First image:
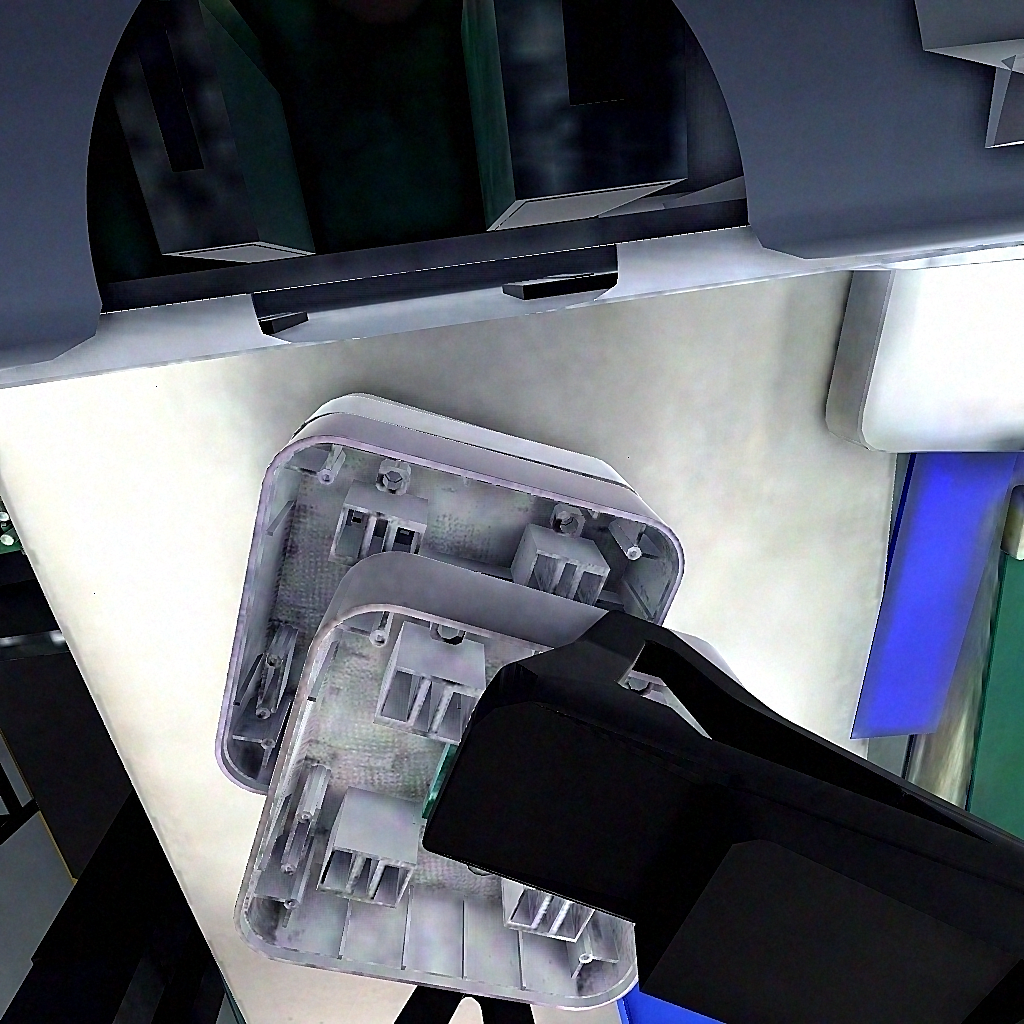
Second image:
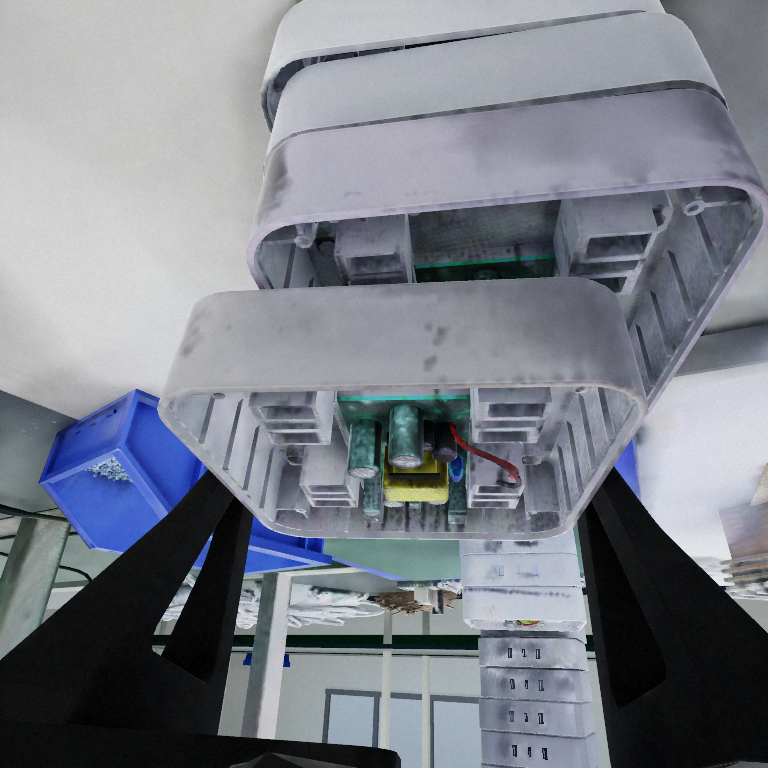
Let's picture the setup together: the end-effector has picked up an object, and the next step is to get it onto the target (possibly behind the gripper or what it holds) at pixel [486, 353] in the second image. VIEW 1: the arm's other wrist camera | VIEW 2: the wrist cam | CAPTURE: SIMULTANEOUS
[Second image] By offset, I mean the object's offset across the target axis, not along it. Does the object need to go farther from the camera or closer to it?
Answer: Closer to the camera, by 18.2 mm.
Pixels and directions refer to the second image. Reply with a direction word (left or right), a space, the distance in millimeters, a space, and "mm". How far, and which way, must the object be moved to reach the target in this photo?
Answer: right 20.6 mm
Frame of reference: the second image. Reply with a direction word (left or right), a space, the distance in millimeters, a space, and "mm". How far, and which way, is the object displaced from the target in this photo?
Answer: left 20.6 mm
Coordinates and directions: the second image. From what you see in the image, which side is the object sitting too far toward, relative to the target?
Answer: The left
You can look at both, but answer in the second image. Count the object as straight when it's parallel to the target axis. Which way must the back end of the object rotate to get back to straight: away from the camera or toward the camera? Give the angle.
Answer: Away from the camera, 3°
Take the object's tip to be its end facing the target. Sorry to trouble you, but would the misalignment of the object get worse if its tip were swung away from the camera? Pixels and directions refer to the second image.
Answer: Yes
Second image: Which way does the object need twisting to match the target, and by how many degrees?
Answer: Counterclockwise, 3°
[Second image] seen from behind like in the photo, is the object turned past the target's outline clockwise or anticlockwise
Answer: clockwise
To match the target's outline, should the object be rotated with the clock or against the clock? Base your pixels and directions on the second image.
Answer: against
